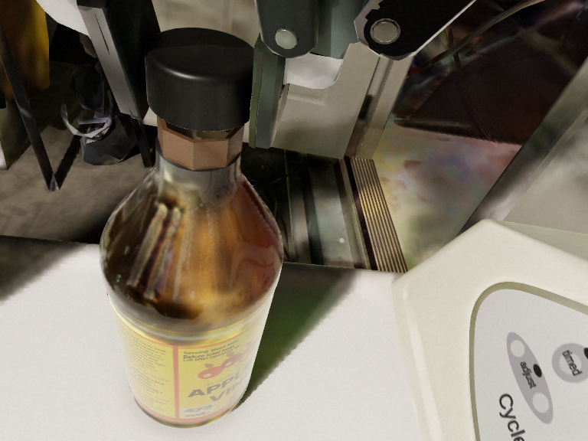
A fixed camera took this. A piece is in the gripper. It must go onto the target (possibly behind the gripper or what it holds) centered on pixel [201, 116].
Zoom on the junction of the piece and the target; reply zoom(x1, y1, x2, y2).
zoom(100, 0, 290, 190)
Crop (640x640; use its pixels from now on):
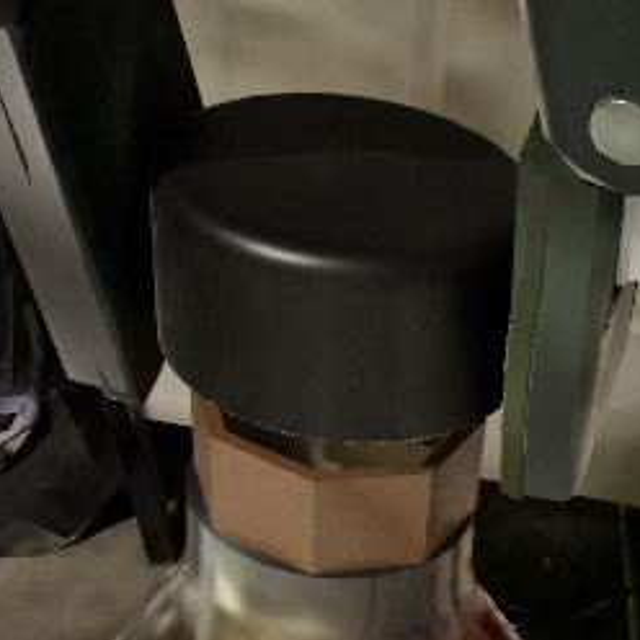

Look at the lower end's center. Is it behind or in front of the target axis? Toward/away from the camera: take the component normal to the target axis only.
Behind

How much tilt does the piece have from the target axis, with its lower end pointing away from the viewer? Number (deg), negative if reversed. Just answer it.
-1

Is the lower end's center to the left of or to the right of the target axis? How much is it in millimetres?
Right, 1 mm
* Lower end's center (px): [347, 342]
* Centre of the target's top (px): [340, 394]
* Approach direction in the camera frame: [-0.19, 0.67, 0.71]
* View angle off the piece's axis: 59 deg

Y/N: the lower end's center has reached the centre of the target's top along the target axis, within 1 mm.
No
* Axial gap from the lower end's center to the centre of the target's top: 4 mm
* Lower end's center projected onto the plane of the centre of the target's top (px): [346, 378]
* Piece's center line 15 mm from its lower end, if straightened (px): [354, 174]
